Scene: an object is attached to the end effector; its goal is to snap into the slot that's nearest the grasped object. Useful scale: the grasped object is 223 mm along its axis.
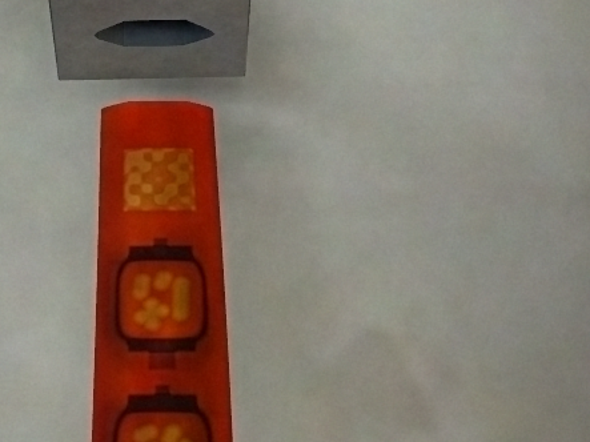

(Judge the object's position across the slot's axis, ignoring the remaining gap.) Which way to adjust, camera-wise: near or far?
Near.
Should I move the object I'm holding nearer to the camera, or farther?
I should move it nearer.
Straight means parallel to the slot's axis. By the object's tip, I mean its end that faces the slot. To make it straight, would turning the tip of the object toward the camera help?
No
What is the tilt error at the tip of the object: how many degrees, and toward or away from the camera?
4° toward the camera
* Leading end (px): (156, 106)
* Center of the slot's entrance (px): (154, 33)
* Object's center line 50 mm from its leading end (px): (160, 340)
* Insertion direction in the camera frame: [0.02, -0.74, 0.67]
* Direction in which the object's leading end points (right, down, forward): [0.02, -0.79, 0.61]
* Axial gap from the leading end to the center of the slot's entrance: 14 mm
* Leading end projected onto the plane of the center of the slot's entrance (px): (155, 57)
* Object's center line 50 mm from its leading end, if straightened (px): (161, 330)
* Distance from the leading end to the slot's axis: 7 mm
